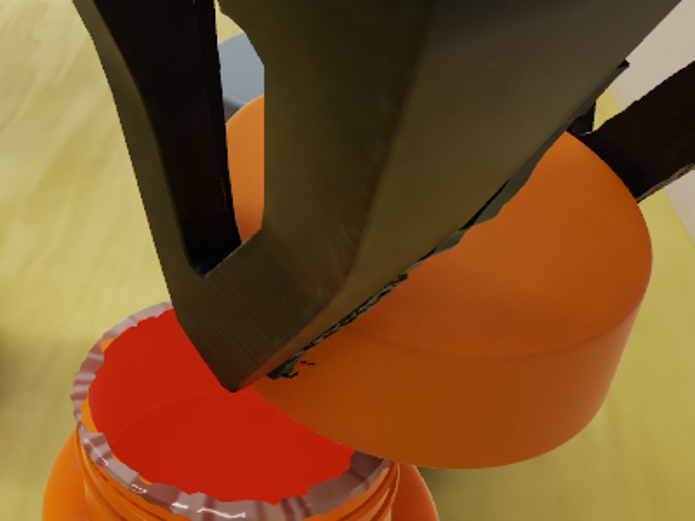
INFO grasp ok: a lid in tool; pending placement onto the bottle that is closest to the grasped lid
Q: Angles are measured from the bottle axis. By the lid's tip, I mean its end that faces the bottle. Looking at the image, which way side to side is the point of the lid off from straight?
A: Left
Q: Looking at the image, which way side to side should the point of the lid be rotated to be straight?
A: Right
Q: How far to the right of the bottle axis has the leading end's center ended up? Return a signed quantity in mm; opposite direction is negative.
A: 19.8
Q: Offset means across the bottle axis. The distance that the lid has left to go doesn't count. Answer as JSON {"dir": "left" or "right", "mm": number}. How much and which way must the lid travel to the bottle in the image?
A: {"dir": "left", "mm": 19.8}
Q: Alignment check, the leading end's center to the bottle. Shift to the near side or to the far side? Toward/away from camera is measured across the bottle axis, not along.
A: Near side
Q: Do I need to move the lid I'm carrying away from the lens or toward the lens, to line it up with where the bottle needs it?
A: I need to move it toward the lens.
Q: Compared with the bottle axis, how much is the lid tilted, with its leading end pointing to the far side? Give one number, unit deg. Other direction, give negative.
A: 9
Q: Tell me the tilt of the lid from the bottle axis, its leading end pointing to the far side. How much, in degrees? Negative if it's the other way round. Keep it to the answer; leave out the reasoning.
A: 9
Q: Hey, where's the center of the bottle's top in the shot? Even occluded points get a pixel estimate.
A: (230, 389)
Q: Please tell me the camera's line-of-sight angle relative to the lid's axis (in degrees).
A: 46
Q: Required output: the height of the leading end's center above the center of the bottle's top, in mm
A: 7.6
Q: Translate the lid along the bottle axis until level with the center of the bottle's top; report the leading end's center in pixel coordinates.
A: (391, 344)
